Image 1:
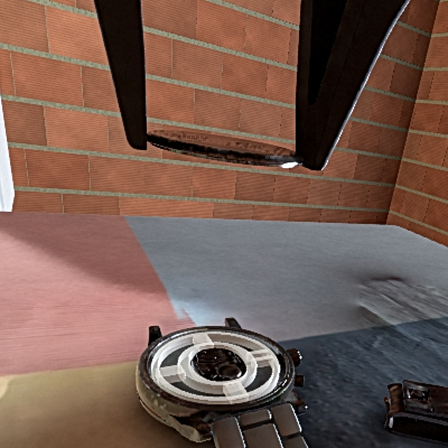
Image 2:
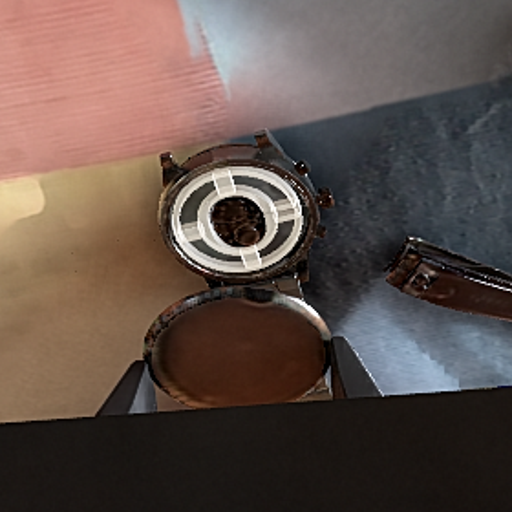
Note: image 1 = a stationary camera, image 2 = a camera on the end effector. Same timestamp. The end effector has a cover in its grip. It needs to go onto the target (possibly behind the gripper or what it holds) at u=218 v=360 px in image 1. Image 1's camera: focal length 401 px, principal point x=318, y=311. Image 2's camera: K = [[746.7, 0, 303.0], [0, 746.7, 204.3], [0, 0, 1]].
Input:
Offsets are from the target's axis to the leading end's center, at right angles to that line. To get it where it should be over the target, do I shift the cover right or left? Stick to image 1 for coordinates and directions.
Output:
right

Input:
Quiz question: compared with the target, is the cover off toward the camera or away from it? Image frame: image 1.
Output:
Away from it

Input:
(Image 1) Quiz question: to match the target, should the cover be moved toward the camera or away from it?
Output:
Toward it
